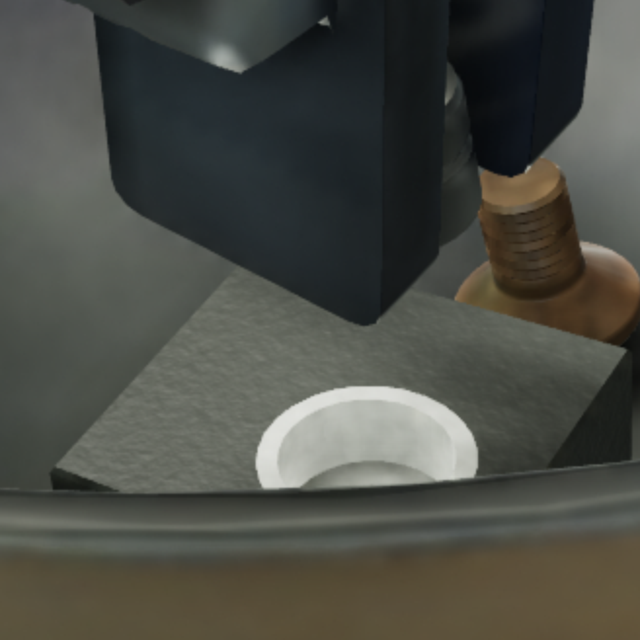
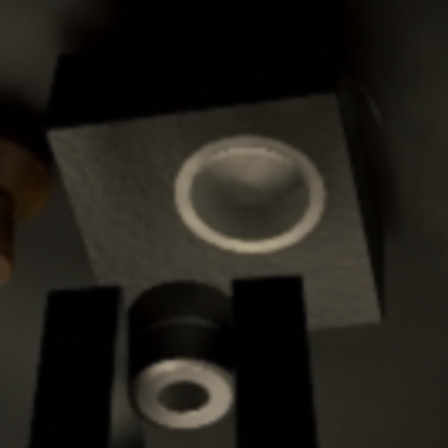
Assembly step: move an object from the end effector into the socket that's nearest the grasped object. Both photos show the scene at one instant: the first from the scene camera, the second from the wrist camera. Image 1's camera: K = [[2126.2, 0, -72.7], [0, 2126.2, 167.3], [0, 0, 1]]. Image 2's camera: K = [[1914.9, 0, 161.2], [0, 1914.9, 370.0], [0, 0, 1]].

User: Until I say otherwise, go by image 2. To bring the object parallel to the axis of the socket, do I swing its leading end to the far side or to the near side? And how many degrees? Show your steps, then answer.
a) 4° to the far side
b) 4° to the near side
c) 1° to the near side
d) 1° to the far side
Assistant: If it were straight, the object would be seen about 44° from end-on
It's seen about 48° from end-on
Its tail end leans 48 - 44 = 4° to the far side, so its leading end points to the near side
=> a

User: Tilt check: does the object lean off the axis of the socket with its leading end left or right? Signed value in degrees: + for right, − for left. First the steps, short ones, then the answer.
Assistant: Leading end at (183, 317)
10 mm back along its center line: (184, 396)
If it were straight, that would be at (175, 390)
The difference has a component of 9.3 px right
At about 10.71 px/mm, that's 9.3 / 10.71 = 0.9 mm
Its tail end leans asin(0.9 / 10) = 5° that way, so its leading end points left
=> -5

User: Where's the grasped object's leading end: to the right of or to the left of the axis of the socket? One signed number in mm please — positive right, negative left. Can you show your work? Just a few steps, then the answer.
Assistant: Leading end at (183, 317), socket at (249, 195)
Gap along the axis ≈ 18.5 mm
Pushed straight in, it lands at (196, 195)
Its miss has a component of 53.0 px left
Scale that way ≈ 9.65 px/mm
Offset = 53.0 / 9.65 = 5.5 mm
=> -5.5

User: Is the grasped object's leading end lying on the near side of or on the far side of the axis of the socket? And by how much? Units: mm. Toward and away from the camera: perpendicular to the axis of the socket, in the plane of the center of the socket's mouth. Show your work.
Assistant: Image 2: leading end at (183, 317), socket at (249, 195)
Image 1: leading end at (400, 210), socket at (365, 457)
Let g be the gap along the axis, d the offset away from image 2's camera, and s the offset to the right in image 2
s ≈ -5.5 mm
In image 2 it looks 12.2 mm out along the axis: 0.64 g + 0.77 d + 0.02 s = 12.2
In image 1 it looks 3.6 mm across the axis (right is positive): -0.69 d - 0.73 s = 3.6
Solving: g = 18.5 mm, d = 0.6 mm
=> 0.6 mm to the far side
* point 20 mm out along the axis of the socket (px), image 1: (347, 233)
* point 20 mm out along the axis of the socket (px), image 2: (239, 329)
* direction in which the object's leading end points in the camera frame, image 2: [0.00, -0.76, 0.65]
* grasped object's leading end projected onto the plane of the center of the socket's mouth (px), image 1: (412, 415)
